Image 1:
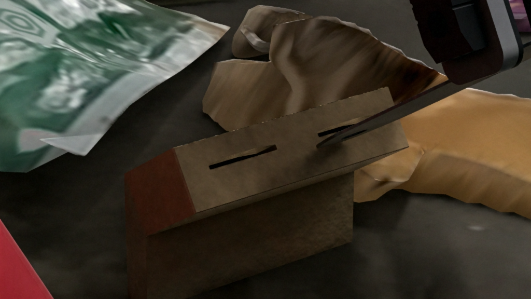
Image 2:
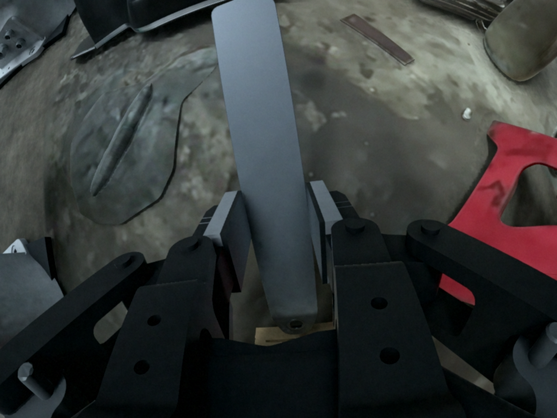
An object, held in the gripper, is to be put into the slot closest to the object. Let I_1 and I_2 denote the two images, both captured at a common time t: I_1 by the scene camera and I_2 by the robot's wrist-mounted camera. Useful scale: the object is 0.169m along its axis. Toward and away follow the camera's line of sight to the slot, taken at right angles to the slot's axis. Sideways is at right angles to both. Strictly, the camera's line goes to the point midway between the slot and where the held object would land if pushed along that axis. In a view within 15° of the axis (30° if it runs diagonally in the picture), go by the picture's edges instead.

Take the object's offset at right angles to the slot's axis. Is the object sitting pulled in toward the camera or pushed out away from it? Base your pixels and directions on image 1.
Pulled in toward the camera, 9.0 mm.

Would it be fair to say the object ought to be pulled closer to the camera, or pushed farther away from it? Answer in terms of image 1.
pushed

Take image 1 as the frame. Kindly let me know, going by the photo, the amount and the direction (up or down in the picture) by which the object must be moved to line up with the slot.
Up, 2.7 mm

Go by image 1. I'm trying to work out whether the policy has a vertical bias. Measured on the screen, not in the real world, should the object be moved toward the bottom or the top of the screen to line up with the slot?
Top

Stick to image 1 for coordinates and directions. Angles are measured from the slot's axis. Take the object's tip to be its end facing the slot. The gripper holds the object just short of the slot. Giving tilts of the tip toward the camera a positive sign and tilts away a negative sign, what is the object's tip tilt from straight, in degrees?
+3.1°
